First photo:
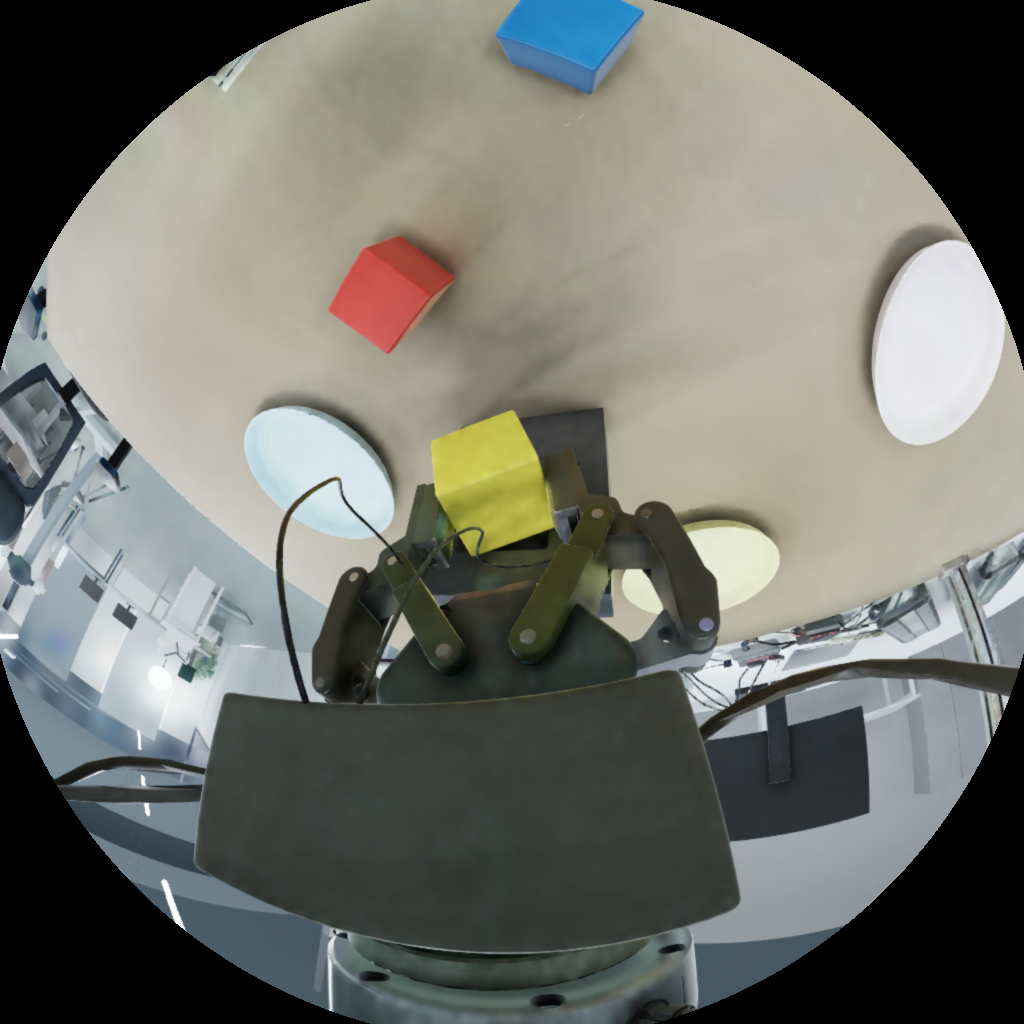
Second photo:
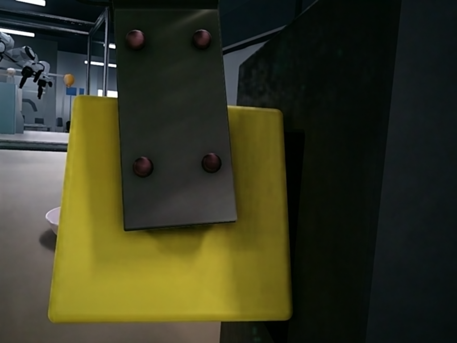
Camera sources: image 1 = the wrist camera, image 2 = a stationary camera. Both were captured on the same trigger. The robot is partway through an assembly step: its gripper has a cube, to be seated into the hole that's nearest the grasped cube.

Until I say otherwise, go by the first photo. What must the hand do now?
Turn the cube 22 deg clockwise, as seen from its rear end. Then slide it straight in.
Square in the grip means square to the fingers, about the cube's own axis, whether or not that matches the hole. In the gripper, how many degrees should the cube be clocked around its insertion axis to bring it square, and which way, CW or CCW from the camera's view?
10° CW
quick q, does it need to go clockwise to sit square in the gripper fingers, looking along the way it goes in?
yes
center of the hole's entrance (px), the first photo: (506, 514)
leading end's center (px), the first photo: (505, 513)
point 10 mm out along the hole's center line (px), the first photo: (501, 502)
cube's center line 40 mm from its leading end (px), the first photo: (483, 461)
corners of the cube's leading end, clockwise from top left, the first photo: (460, 501), (533, 474), (558, 527), (472, 559)
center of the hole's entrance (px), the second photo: (264, 222)
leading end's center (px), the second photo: (263, 223)
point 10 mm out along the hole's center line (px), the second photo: (230, 220)
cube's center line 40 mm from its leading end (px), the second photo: (117, 219)
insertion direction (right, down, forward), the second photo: [0.98, 0.05, 0.17]
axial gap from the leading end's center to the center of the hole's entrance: 1 mm
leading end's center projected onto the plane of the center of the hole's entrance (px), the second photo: (264, 223)
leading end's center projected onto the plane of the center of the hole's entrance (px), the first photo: (505, 513)
